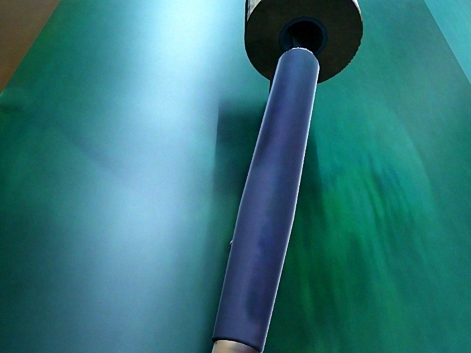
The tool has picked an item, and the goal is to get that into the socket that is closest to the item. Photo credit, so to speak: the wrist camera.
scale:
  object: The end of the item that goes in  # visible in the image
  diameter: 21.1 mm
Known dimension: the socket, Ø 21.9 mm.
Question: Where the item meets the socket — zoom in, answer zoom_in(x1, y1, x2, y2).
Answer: zoom_in(190, 0, 410, 220)
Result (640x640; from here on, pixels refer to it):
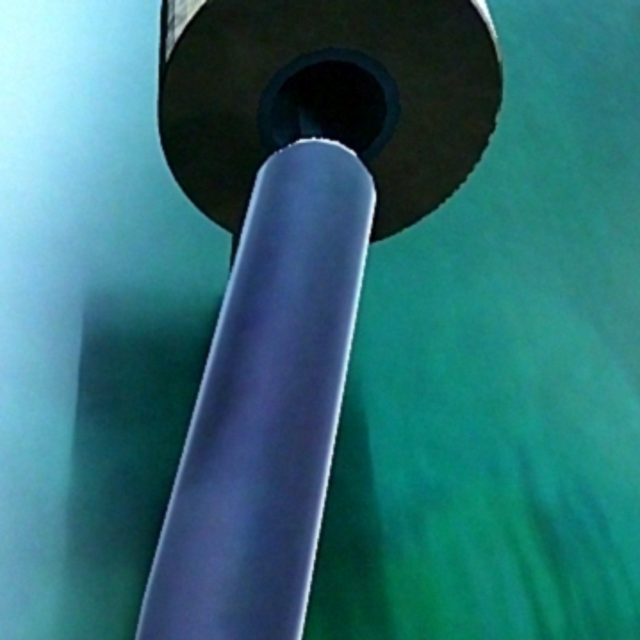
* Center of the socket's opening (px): (327, 115)
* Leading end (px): (317, 180)
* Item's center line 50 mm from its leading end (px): (274, 378)
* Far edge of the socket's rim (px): (334, 165)
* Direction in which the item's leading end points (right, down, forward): [0.22, -0.77, 0.59]
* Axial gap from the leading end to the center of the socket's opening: 21.6 mm
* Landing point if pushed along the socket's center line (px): (309, 115)
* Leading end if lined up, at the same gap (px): (337, 180)
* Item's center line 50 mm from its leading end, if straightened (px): (340, 369)
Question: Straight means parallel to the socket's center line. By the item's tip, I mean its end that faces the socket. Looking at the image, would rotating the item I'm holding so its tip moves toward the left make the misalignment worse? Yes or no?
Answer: No
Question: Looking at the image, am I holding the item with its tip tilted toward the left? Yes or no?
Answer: No
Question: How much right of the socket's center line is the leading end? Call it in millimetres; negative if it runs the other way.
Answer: -3.4
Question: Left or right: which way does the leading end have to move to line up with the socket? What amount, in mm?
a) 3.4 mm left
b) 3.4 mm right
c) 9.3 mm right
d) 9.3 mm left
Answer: b
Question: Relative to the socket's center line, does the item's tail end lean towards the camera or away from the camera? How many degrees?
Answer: Away, 1 degree
